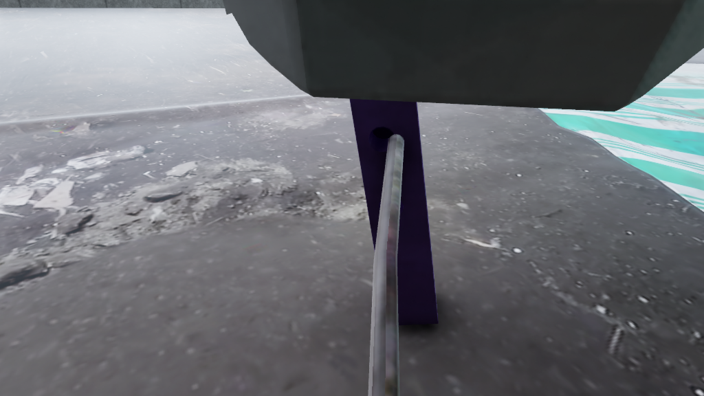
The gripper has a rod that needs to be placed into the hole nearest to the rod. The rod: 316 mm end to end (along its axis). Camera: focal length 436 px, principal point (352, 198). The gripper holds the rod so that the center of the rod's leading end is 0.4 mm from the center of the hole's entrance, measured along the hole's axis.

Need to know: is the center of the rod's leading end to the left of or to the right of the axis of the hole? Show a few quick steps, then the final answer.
Leading end at (396, 139), hole at (381, 139)
Gap along the axis ≈ 0.4 mm
Pushed straight in, it lands at (396, 138)
Its miss has a component of 14.4 px right
Scale that way ≈ 2.13 px/mm
Offset = 14.4 / 2.13 = 6.8 mm
Answer: right

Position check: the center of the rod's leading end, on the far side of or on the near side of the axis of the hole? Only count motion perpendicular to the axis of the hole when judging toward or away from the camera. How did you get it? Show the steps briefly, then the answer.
Leading end at (396, 139), hole at (381, 139)
Gap along the axis ≈ 0.4 mm
Pushed straight in, it lands at (396, 138)
Its miss has a component of 2.2 px to the near side
Scale that way ≈ 2.04 px/mm
Offset = 2.2 / 2.04 = 1.1 mm
Answer: near side

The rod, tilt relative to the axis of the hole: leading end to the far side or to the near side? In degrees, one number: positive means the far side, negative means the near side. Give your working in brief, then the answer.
Leading end at (396, 139)
50 mm back along its center line: (392, 205)
If it were straight, that would be at (392, 182)
The difference has a component of 23.8 px to the far side
At about 2.43 px/mm, that's 23.8 / 2.43 = 9.8 mm
Its back end leans asin(9.8 / 50) = 11° that way, so its leading end points to the near side
Answer: -11

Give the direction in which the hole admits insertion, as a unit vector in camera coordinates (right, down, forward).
[0.12, -0.44, 0.89]

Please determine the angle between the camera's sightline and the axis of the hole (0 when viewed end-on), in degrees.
19

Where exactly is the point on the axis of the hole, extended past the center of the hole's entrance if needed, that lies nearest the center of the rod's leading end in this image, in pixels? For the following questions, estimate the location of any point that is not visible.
(381, 139)
